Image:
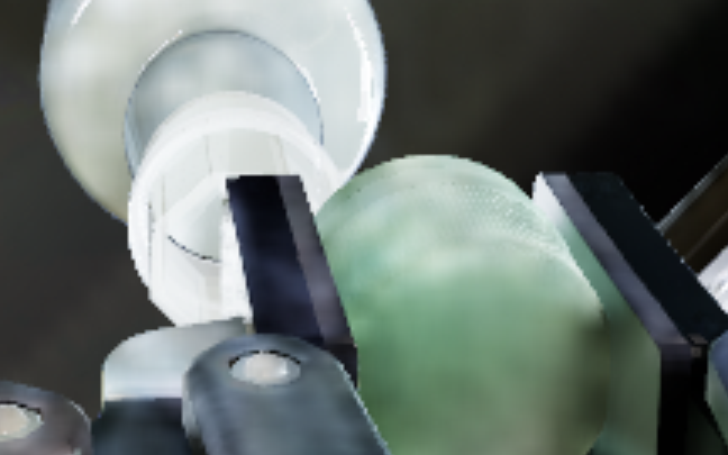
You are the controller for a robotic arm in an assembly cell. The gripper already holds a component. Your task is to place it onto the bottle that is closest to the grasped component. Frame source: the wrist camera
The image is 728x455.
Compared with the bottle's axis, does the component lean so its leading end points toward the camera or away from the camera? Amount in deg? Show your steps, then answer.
If it were straight, the component would be seen about 25° from end-on
It's seen about 27° from end-on
Its tail end leans 27 - 25 = 2° away from the camera, so its leading end points toward the camera
=> 2° toward
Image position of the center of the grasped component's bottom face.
[423, 280]
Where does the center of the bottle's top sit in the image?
[246, 264]
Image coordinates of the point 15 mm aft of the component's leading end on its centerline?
[459, 355]
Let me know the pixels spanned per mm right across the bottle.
9.8
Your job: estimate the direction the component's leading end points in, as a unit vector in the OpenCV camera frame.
[-0.05, -0.20, 0.98]
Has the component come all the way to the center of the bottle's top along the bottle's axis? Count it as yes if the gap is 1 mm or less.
No
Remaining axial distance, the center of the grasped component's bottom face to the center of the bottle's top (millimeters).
14.8 mm
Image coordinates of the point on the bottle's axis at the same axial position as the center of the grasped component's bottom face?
[257, 325]
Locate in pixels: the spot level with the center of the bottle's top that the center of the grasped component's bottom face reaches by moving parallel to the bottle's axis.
[398, 221]
